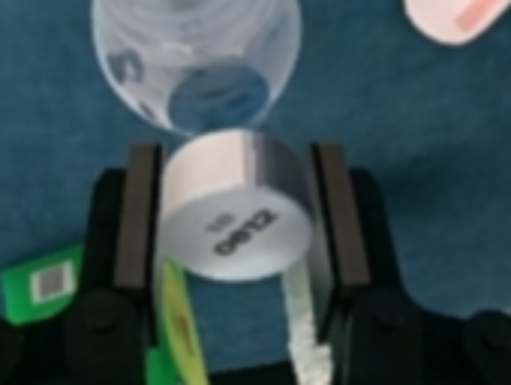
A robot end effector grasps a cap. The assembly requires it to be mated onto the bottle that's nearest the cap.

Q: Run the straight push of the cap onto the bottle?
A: Not yet. Swing the cap's back end 9.8° right and 2.6° to the far side, pivoting on its leading end. Move the cap 3.6 mm to the far side. Then push it straight on.

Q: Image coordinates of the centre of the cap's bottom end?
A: (236, 179)

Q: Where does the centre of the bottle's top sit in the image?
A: (230, 142)

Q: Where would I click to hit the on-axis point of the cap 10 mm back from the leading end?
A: (237, 216)

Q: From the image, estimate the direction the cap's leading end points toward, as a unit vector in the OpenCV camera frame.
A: [-0.01, -0.62, 0.79]

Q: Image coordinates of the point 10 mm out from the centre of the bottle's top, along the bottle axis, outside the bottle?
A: (239, 174)

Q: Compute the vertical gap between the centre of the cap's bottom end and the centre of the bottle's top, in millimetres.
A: 14.2

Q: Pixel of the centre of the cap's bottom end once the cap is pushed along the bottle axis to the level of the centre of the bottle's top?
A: (223, 133)

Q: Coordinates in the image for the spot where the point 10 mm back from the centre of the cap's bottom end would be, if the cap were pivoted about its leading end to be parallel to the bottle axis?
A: (246, 215)
